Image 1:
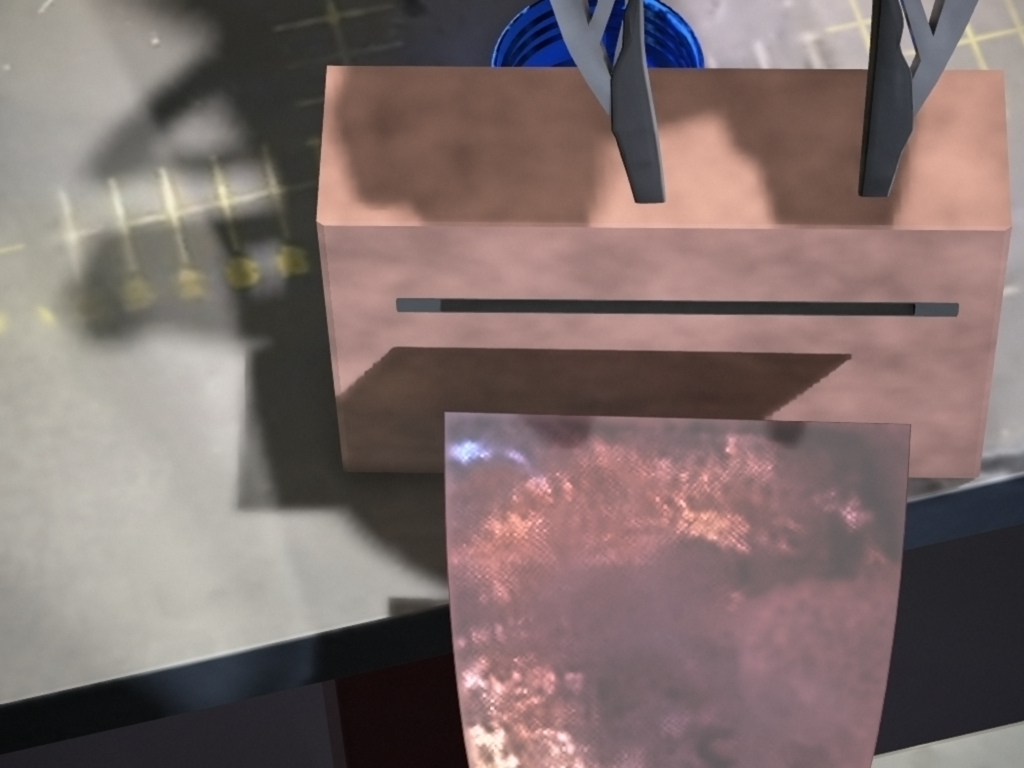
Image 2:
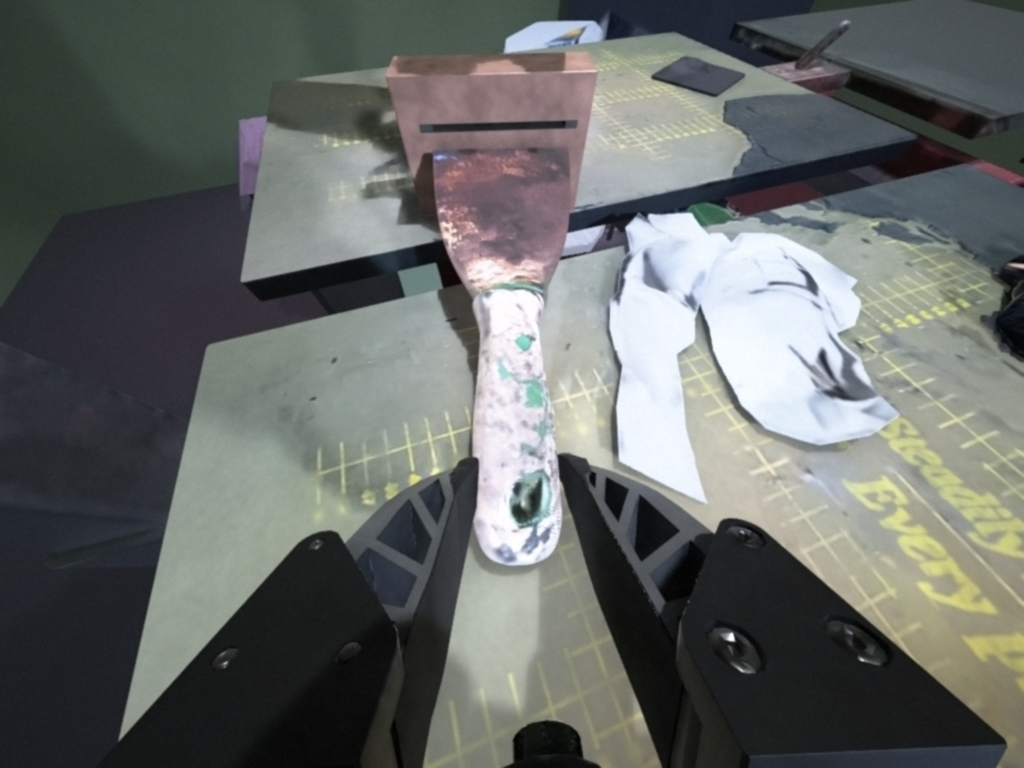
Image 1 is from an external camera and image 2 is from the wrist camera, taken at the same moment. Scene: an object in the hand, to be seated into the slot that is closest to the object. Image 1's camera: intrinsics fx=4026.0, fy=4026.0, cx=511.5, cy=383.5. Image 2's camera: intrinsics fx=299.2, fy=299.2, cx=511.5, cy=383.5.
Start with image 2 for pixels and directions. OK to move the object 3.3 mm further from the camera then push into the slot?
No. That move goes the wrong way. Swing the object's rear end 11° nearer to the camera, pivoting on its leading end. Shift the object 3.3 mm nearer to the camera. Then push it straight in.
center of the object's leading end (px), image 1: (677, 417)
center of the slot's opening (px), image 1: (676, 307)
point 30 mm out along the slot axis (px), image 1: (675, 451)
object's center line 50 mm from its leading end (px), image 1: (671, 693)
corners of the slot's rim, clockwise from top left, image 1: (438, 299), (915, 303), (914, 315), (439, 311)
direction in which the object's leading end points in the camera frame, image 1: [0.04, -0.92, 0.40]
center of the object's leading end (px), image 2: (501, 148)
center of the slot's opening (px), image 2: (499, 126)
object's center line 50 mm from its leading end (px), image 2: (504, 211)
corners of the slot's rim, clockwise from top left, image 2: (431, 124), (565, 120), (565, 128), (432, 132)
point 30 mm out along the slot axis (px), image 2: (501, 149)
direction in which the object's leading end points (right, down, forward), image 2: [-0.05, -0.94, 0.33]
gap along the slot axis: 20.9 mm
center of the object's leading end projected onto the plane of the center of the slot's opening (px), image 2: (499, 132)
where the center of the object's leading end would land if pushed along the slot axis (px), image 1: (677, 318)

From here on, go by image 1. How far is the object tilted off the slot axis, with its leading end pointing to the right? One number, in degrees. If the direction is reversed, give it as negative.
1
